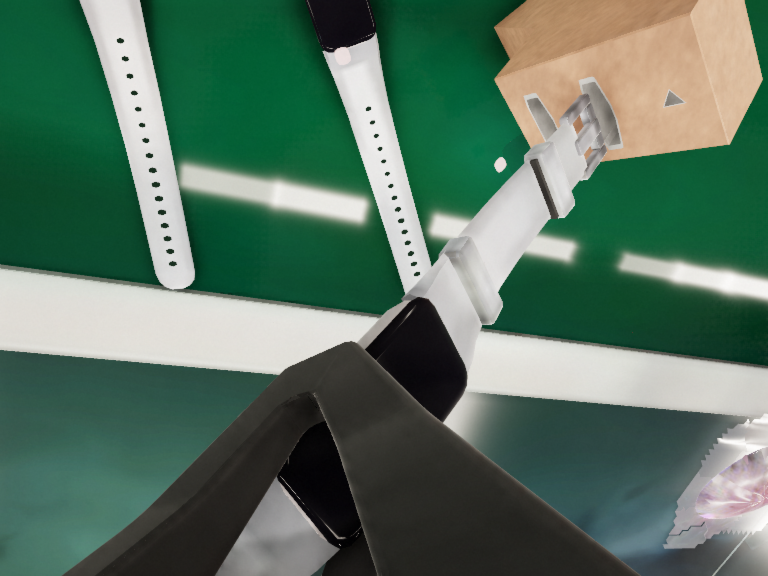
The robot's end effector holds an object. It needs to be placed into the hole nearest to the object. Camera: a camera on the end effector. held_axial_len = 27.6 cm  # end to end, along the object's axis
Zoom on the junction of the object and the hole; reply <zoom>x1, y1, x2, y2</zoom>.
<zoom>380, 0, 740, 360</zoom>
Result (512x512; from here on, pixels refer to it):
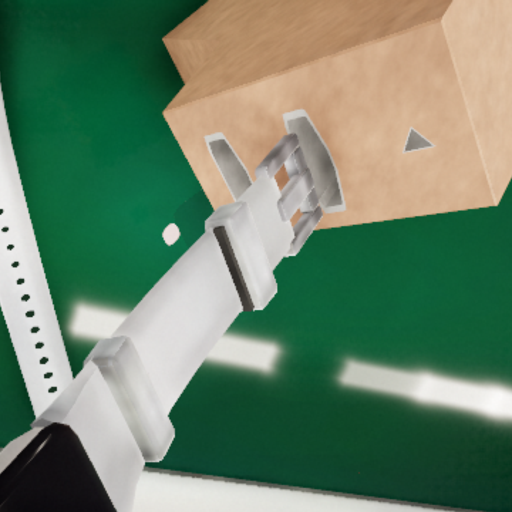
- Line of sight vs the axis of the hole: 42°
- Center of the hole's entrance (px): (317, 163)
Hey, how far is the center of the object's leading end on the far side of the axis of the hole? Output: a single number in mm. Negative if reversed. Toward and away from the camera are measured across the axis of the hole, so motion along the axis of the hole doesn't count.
-1
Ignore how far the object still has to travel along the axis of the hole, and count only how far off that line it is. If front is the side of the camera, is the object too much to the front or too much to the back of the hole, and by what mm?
Too much to the front, 1 mm.
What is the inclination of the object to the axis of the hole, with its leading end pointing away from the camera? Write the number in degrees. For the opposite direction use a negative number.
+13
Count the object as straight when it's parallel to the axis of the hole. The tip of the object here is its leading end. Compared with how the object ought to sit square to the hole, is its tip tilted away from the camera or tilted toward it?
Away from the camera
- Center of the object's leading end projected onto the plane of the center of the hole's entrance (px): (317, 160)
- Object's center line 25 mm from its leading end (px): (262, 227)
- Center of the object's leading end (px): (307, 175)
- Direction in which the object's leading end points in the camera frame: [0.59, -0.60, 0.54]
